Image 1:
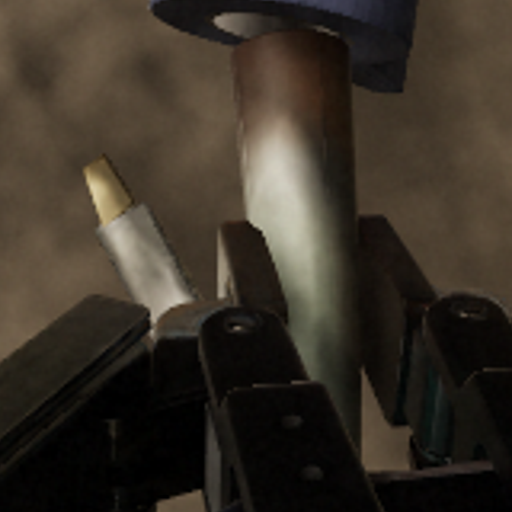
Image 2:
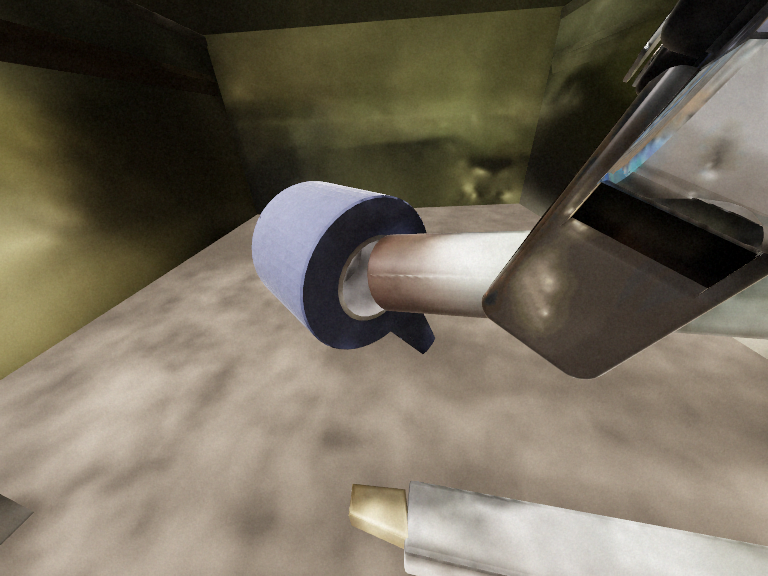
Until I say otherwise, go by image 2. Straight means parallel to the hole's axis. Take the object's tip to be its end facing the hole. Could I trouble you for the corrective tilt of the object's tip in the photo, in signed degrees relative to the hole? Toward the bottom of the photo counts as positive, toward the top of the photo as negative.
-19°
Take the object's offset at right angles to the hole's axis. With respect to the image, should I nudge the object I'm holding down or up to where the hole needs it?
down
